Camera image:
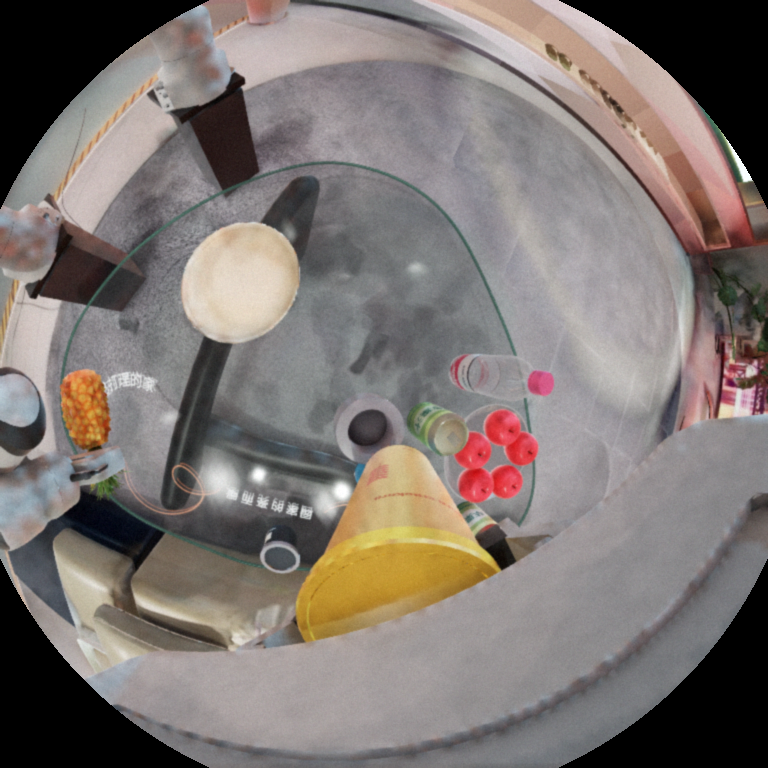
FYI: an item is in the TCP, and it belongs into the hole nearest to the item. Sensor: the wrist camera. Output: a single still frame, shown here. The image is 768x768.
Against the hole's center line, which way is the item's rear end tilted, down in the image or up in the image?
up
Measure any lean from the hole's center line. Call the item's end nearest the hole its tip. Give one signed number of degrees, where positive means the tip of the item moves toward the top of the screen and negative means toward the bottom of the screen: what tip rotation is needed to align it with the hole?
10
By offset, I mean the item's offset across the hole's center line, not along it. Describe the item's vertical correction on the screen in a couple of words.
Move it down
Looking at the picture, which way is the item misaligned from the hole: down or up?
Up
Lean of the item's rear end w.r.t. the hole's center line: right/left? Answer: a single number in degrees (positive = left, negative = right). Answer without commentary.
16
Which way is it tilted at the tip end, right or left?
right
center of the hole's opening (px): (370, 431)
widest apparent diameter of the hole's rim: 46 px
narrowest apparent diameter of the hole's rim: 43 px
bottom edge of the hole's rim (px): (371, 453)
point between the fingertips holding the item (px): (405, 585)
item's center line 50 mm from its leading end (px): (399, 494)
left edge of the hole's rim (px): (348, 433)
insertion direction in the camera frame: [-0.24, -0.11, 0.96]
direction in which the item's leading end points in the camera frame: [0.04, 0.07, 1.00]
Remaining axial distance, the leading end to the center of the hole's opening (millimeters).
Unclear from this far: about 164 to 210 mm. A closer look would help.
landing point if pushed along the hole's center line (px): (363, 429)
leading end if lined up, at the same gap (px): (409, 481)
